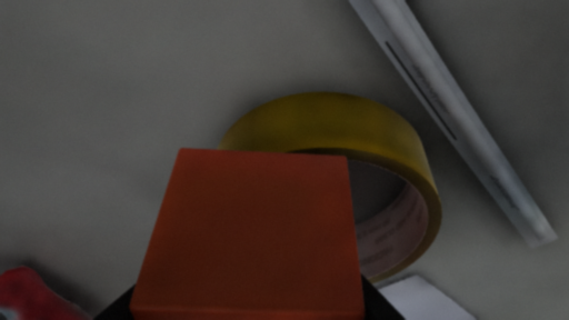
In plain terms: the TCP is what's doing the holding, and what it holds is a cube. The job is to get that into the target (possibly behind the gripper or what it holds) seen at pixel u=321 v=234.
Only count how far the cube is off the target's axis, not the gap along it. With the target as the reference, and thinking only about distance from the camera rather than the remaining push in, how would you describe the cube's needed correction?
Further from the camera
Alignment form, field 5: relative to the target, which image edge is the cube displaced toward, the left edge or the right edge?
Left edge
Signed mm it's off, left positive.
21 mm
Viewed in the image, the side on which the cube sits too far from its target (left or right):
Left
